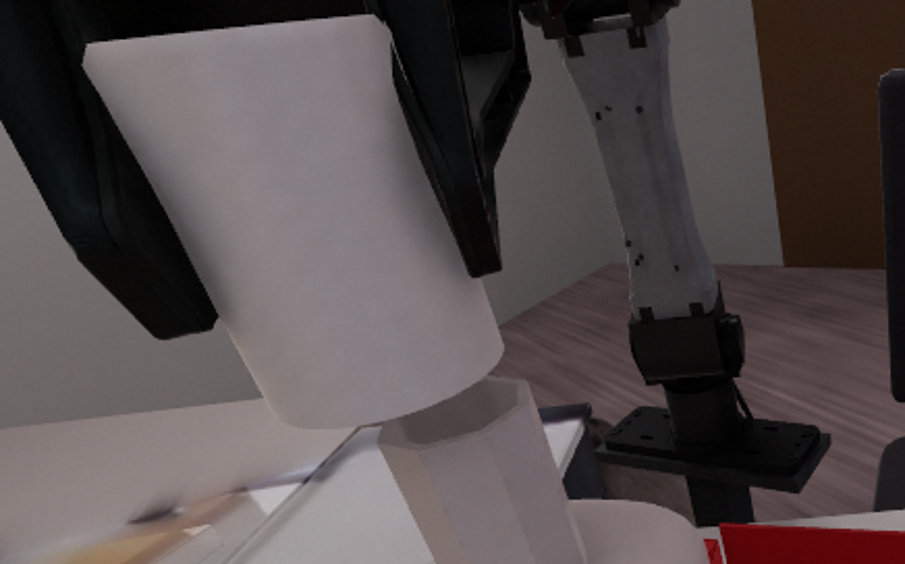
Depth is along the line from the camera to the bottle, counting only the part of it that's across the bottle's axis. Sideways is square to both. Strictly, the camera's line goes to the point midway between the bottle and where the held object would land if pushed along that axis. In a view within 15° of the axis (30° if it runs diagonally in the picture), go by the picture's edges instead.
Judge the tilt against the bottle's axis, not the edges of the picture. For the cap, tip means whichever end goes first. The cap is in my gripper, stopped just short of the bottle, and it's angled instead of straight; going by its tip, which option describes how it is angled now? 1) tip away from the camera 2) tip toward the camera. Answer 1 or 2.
1
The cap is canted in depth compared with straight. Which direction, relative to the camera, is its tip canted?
Away from the camera
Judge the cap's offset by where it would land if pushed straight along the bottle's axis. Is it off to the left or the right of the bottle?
left
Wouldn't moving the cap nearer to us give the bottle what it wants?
No
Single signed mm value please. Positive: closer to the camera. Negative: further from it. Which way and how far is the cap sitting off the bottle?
5.6
